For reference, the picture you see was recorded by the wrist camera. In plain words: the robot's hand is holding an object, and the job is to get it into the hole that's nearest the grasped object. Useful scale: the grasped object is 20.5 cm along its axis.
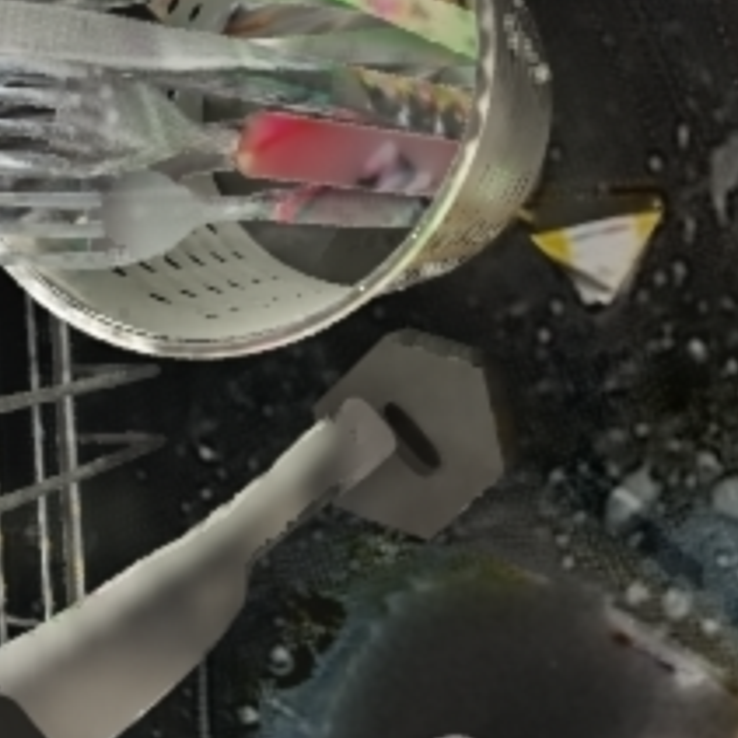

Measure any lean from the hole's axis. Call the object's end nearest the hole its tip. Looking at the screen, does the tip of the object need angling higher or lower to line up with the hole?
Lower
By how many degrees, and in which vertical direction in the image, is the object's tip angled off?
3° up
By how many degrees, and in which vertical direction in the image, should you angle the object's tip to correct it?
3° down
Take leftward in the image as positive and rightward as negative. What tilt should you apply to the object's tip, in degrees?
-2°
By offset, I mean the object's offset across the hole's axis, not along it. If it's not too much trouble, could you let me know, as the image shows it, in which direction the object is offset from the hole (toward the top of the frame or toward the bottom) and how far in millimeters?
Toward the top of the frame, 7.2 mm
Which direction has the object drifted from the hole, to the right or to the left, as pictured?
It has drifted to the left.
